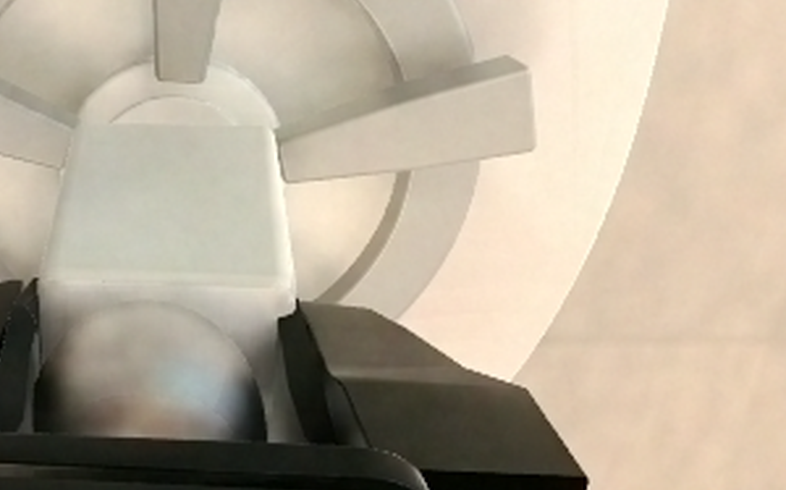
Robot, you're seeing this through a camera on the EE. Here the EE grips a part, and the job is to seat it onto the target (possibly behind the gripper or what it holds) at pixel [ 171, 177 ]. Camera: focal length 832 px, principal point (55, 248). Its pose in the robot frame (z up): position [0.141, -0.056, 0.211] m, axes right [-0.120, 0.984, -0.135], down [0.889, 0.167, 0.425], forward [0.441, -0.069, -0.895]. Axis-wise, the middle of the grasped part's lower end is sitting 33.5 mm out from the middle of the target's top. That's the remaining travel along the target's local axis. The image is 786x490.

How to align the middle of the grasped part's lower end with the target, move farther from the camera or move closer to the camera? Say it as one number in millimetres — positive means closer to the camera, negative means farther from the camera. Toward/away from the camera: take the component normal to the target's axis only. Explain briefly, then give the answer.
Leading end at (169, 217), target at (171, 177)
Gap along the axis ≈ 33.5 mm
Pushed straight on, it lands at (170, 156)
Its miss has a component of 20.6 px closer to the camera
Scale that way ≈ 4.34 px/mm
Offset = 20.6 / 4.34 = 4.7 mm
So: -4.7

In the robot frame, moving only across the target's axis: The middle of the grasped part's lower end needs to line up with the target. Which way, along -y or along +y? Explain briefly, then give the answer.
Move right ≈ 0.3 mm, along [-0.15, 0.99, 0.00]
Move farther from the camera ≈ 4.7 mm, along [0.99, 0.15, 0.00]
y: 0.3 × 0.99 + 4.7 × 0.15 = 1.0 mm
So: +y

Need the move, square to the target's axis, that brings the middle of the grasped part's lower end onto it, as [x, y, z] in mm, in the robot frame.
[4.6, 1.0, 0.0]

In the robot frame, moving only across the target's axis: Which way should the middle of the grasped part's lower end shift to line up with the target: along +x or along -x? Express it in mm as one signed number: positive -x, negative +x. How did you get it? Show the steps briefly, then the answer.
Move right ≈ 0.3 mm, along [-0.15, 0.99, 0.00]
Move farther from the camera ≈ 4.7 mm, along [0.99, 0.15, 0.00]
x: 0.3 × -0.15 + 4.7 × 0.99 = 4.6 mm
So: -4.6

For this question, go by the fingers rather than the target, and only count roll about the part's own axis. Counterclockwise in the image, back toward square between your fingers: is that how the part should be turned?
Yes

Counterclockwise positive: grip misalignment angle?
-2°

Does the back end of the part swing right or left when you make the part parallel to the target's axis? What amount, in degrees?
0°

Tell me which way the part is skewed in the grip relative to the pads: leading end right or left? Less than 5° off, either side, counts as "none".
none

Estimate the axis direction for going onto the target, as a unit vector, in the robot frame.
[0.00, 0.00, -1.00]

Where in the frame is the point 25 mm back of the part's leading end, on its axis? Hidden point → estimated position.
(166, 276)

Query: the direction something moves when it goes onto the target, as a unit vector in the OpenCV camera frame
[0.13, -0.43, 0.89]

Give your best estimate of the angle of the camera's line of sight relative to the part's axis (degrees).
21

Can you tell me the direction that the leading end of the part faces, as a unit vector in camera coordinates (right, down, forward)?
[0.14, -0.40, 0.91]
